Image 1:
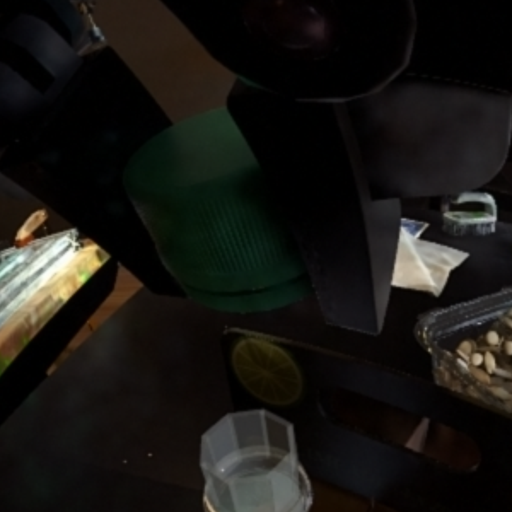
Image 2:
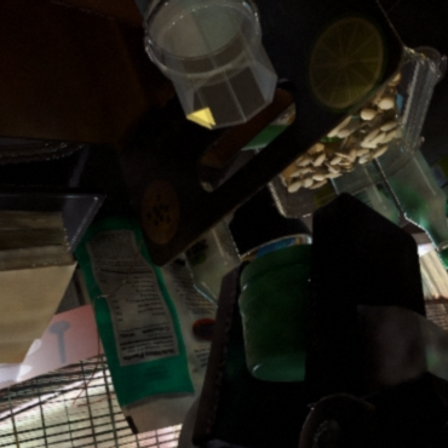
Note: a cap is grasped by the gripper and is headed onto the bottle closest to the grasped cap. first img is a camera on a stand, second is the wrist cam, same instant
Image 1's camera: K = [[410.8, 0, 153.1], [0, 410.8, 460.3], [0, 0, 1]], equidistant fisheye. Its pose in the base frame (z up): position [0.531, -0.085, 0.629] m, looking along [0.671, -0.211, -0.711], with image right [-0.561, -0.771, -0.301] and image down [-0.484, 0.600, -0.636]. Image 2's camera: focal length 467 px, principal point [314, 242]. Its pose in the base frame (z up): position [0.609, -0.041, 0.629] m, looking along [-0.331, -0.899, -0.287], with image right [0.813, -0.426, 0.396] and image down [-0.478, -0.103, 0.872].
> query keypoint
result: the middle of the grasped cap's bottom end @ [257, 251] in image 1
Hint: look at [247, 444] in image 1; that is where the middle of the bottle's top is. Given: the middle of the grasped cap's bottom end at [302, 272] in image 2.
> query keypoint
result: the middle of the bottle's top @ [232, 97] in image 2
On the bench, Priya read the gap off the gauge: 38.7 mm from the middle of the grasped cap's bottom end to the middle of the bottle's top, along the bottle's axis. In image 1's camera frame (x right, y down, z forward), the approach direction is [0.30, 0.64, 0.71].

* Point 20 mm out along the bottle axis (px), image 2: [267, 176]
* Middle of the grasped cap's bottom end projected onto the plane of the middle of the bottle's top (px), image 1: [285, 434]
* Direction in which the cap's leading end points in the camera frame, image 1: [0.41, 0.38, 0.83]
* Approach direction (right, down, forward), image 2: [-0.40, -0.87, 0.29]
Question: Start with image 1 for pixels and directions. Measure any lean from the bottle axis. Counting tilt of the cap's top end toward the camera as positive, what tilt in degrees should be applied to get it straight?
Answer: -16.3°
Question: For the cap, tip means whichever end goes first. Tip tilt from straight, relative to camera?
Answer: 16.3° away from the camera.
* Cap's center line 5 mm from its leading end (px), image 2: [305, 295]
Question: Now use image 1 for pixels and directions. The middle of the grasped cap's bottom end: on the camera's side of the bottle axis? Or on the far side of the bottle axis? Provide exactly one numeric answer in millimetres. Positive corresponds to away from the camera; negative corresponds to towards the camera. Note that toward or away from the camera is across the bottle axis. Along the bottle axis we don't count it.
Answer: 1
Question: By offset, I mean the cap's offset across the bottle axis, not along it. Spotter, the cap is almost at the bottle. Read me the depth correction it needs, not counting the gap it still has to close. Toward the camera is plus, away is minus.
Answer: +1 mm
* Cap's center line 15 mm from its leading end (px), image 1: [226, 164]
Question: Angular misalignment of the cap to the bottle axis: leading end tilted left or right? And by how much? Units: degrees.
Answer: Right, 6.4°
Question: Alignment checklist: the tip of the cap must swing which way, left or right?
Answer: left
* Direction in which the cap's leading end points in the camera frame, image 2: [-0.15, -0.87, 0.47]
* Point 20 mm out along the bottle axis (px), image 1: [230, 365]
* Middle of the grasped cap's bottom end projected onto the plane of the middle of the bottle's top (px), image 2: [235, 119]
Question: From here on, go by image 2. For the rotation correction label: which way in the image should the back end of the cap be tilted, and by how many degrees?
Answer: Right, 13.4°
